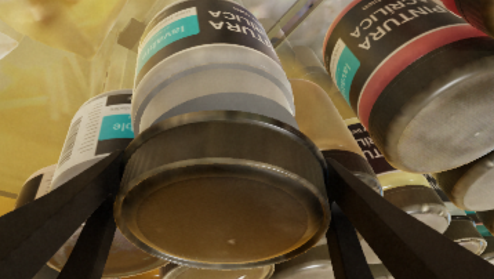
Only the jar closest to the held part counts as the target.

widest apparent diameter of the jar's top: 164 px
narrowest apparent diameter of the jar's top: 105 px
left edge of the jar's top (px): (139, 169)
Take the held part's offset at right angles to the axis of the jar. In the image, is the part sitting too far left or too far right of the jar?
Left
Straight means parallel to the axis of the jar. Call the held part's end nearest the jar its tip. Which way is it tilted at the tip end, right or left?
right
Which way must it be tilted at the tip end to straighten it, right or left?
left
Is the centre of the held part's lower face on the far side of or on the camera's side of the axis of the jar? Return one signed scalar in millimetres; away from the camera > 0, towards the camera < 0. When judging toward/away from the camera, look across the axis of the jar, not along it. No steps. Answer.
0.9
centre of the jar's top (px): (221, 154)
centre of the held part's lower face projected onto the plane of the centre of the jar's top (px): (219, 155)
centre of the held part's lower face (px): (224, 182)
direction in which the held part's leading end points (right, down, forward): [0.01, -0.61, 0.79]
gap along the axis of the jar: 11.7 mm
